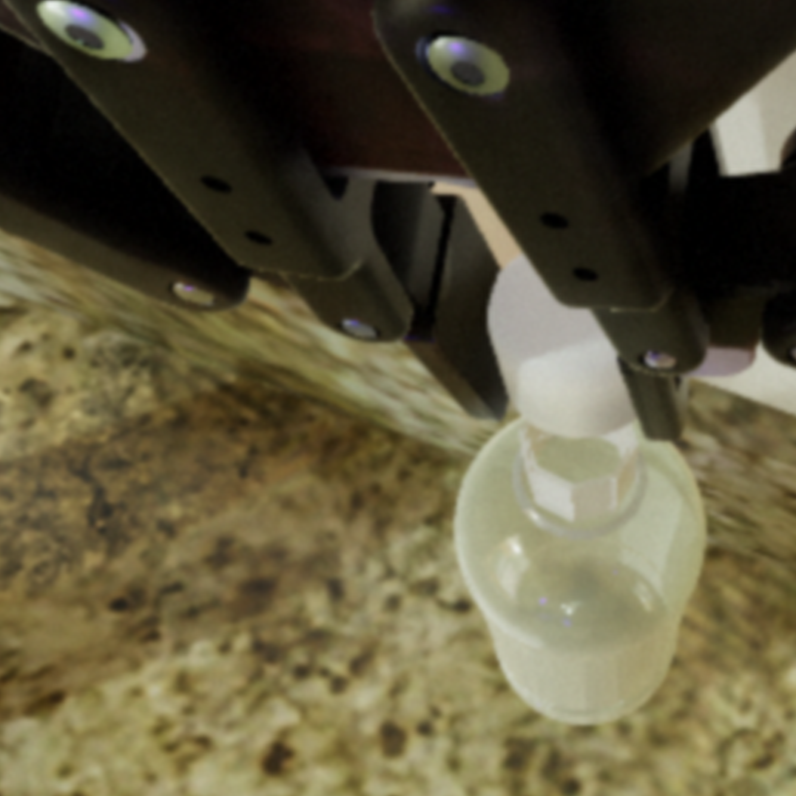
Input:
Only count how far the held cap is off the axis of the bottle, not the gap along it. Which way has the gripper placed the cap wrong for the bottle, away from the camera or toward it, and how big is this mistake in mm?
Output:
Away from the camera, 5.6 mm.
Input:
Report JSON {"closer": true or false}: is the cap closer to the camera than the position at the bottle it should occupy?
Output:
{"closer": false}
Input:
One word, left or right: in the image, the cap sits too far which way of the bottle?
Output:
right
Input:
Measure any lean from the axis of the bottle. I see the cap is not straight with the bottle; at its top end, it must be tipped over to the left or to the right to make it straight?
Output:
It must be tipped to the right.
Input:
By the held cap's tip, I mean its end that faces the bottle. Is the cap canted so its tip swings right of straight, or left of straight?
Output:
Right
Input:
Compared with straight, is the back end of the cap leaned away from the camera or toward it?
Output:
Away from the camera
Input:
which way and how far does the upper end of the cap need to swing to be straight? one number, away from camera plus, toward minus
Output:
-5°
